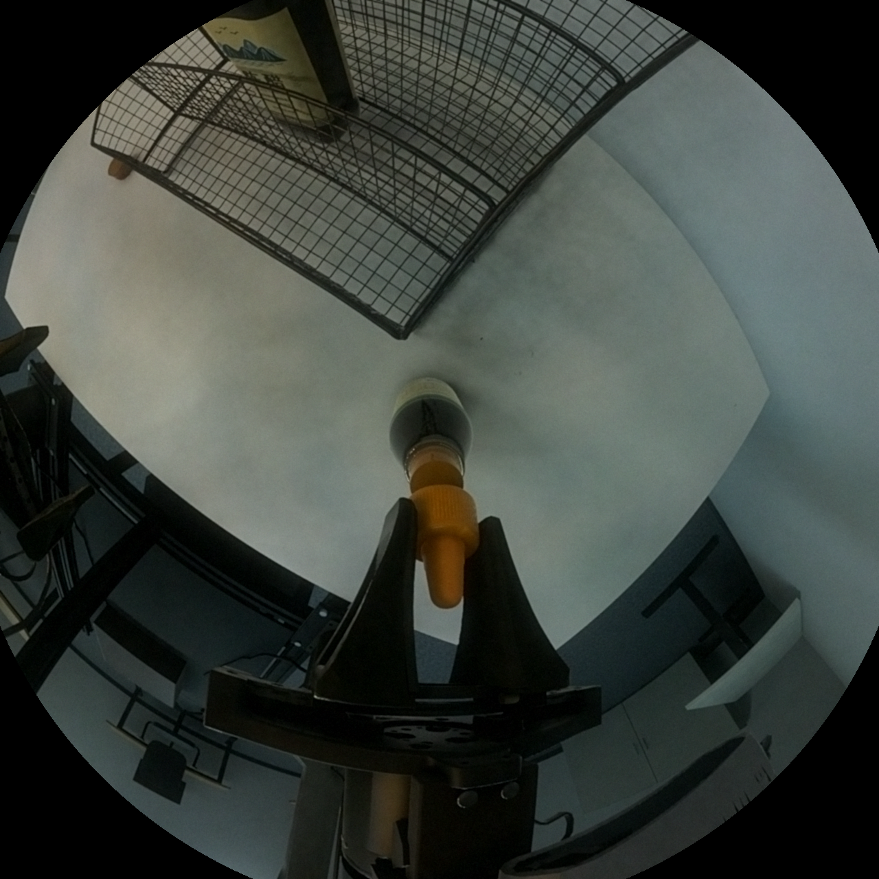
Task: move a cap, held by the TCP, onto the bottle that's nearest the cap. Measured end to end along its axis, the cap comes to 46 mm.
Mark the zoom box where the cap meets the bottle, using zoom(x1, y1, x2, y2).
zoom(280, 380, 530, 630)
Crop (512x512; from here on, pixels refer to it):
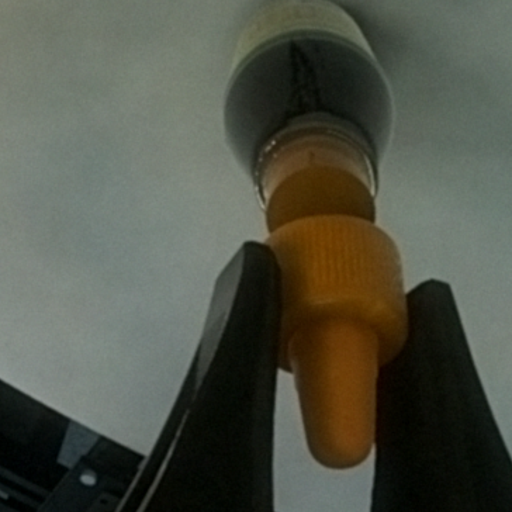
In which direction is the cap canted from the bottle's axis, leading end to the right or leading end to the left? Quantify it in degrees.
right, 2°
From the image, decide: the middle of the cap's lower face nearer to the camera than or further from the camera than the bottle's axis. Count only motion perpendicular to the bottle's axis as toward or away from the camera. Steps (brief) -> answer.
Leading end at (326, 265), bottle at (321, 217)
Gap along the axis ≈ 13.6 mm
Pushed straight on, it lands at (322, 234)
Its miss has a component of 17.4 px further from the camera
Scale that way ≈ 3.84 px/mm
Offset = 17.4 / 3.84 = 4.5 mm
Answer: further
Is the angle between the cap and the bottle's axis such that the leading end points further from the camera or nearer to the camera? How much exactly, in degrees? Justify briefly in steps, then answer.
If it were straight, the cap would be seen about 32° from end-on
It's seen about 50° from end-on
Its tail end leans 50 - 32 = 18° further from the camera, so its leading end points nearer to the camera
Answer: nearer, 18°
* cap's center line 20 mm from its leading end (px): (332, 343)
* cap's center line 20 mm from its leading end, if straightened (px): (333, 320)
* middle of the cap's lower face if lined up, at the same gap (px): (324, 247)
